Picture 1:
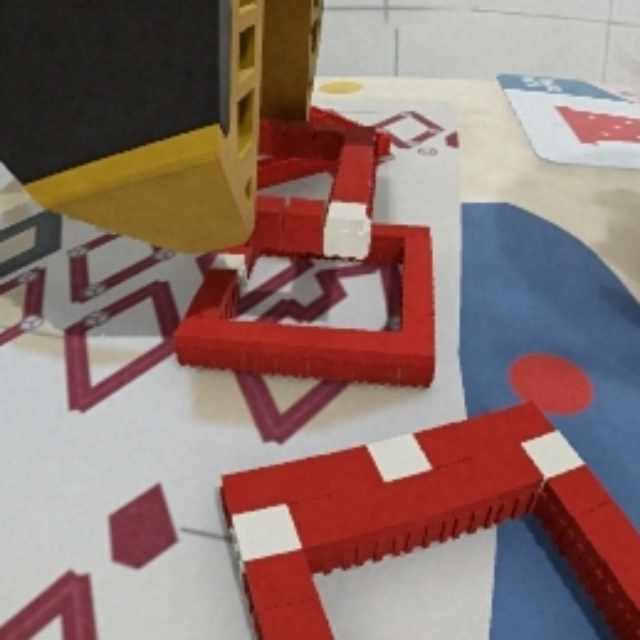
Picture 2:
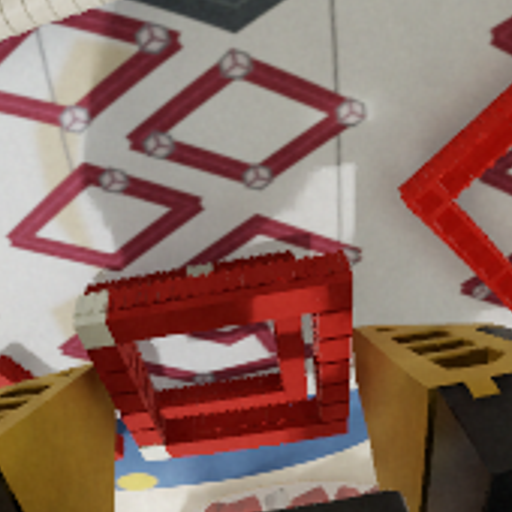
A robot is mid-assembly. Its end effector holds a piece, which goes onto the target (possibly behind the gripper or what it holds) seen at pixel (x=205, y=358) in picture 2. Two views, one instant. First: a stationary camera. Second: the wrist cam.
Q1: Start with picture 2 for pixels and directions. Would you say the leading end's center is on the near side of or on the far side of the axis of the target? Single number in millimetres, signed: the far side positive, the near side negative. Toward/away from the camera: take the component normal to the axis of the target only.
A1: -18
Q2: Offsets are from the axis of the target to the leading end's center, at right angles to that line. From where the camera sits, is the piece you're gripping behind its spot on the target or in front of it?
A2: In front
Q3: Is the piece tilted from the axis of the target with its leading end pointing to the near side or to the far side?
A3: near side
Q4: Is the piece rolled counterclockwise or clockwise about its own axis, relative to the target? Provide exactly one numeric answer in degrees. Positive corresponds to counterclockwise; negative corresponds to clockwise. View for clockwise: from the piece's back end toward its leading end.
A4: -1
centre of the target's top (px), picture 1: (318, 273)
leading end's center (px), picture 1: (251, 187)
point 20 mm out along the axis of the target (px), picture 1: (316, 195)
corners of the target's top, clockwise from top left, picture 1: (236, 217), (431, 225), (436, 356), (171, 336)
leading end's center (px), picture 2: (228, 362)
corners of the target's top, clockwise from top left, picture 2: (79, 304), (296, 268), (309, 401), (138, 426)
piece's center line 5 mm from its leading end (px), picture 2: (229, 378)
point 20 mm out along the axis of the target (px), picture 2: (207, 415)
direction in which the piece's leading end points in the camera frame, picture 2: [-0.05, -0.71, 0.71]
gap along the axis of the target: 18 mm
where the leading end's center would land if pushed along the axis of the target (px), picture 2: (224, 311)
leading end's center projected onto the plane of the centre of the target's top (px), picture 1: (257, 253)
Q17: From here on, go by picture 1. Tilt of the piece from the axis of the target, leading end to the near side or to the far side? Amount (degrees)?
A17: 1° to the far side
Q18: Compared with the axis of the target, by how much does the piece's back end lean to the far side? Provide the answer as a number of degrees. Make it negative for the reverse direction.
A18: -1
